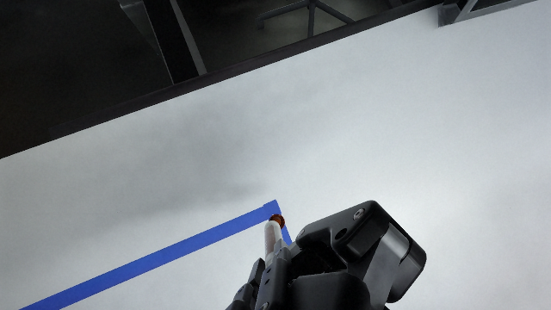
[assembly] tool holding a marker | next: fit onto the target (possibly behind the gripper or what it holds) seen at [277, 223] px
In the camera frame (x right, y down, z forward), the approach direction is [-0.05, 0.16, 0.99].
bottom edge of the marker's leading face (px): (272, 236)
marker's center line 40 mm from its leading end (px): (273, 241)
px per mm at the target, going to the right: 0.9
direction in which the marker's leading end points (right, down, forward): [-0.06, 0.02, 1.00]
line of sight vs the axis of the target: 9 degrees
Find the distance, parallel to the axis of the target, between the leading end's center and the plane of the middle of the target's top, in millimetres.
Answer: Can't tell exactly from nearly end-on: probably 1 to 28 mm. A side view would help.
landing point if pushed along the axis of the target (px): (272, 227)
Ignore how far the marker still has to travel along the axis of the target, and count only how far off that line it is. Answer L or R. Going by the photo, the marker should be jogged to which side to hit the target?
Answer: R
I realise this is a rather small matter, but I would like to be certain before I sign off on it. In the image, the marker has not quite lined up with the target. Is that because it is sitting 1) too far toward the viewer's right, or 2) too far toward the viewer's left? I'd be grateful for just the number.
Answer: 2
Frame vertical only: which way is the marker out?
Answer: Toward the bottom
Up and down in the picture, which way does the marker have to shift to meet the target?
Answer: Up
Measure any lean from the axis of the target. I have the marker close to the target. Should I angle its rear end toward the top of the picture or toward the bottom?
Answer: Top
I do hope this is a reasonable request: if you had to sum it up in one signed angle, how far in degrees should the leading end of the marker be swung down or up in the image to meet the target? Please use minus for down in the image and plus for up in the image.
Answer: -8°
